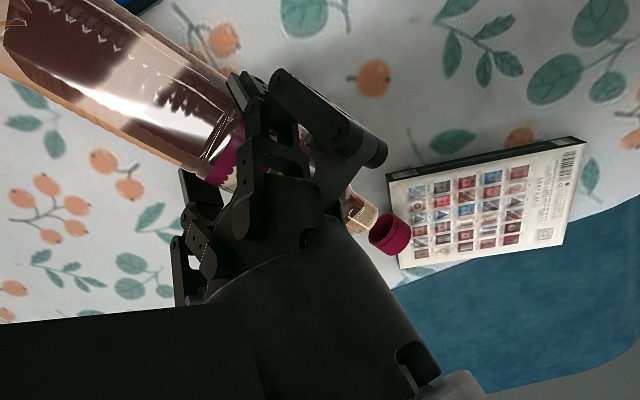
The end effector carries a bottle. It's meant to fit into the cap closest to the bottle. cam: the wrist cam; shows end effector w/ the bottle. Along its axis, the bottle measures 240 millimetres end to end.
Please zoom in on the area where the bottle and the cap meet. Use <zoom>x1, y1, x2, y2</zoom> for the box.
<zoom>320, 170, 420, 270</zoom>
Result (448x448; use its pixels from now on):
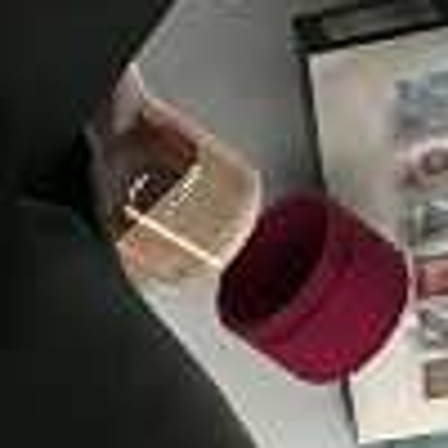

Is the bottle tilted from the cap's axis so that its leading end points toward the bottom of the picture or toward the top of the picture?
up

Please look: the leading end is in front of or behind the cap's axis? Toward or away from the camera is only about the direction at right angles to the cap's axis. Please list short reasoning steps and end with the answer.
Leading end at (211, 220), cap at (274, 260)
Gap along the axis ≈ 10.7 mm
Pushed straight in, it lands at (253, 249)
Its miss has a component of 23.1 px away from the viewer
Scale that way ≈ 2.68 px/mm
Offset = 23.1 / 2.68 = 8.6 mm
=> behind

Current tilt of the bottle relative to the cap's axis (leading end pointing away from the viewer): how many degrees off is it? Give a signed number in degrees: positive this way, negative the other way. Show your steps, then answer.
If it were straight, the bottle would be seen about 64° from end-on
It's seen about 56° from end-on
Its rear end leans 64 - 56 = 8° toward the viewer, so its leading end points away from the viewer
=> 8

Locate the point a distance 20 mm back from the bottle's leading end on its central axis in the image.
(130, 172)

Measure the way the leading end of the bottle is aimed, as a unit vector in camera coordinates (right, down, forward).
[0.79, 0.45, 0.41]

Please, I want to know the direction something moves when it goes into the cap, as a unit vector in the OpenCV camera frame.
[0.80, 0.54, 0.28]

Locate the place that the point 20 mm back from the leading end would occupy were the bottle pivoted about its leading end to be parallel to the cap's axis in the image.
(128, 163)

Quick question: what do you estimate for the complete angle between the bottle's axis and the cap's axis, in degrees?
9°
